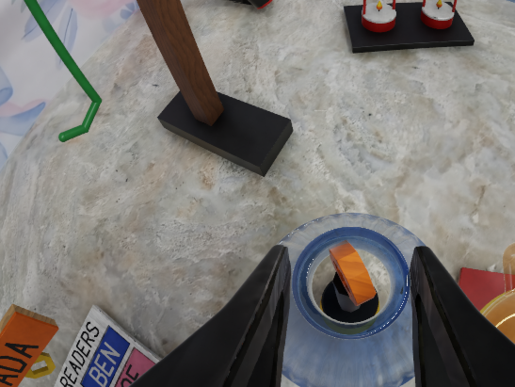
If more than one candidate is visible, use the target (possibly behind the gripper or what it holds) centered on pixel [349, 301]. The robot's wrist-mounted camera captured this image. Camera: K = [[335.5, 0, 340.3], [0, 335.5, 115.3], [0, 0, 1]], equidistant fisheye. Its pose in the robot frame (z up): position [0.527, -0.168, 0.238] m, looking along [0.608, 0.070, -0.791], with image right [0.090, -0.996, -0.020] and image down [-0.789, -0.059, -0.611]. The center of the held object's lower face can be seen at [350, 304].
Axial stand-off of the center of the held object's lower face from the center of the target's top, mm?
Hard to tell when looking along the axis: roughly 1 to 20 mm. A side view would settle it.
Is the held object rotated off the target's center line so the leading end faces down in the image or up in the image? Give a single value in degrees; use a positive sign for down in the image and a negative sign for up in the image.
-1.0
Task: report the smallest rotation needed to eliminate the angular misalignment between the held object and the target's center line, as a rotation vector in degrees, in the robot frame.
[0, 1, 0]
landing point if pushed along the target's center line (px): [350, 305]
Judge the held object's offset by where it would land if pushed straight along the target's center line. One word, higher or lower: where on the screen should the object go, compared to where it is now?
higher
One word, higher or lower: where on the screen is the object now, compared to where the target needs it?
lower
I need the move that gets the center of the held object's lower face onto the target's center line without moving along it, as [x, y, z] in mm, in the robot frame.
[2.4, 0.4, 0.0]
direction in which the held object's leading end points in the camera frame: [0.02, 0.60, 0.80]
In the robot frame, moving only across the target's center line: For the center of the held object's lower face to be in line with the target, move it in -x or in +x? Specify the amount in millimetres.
+x, 2.4 mm
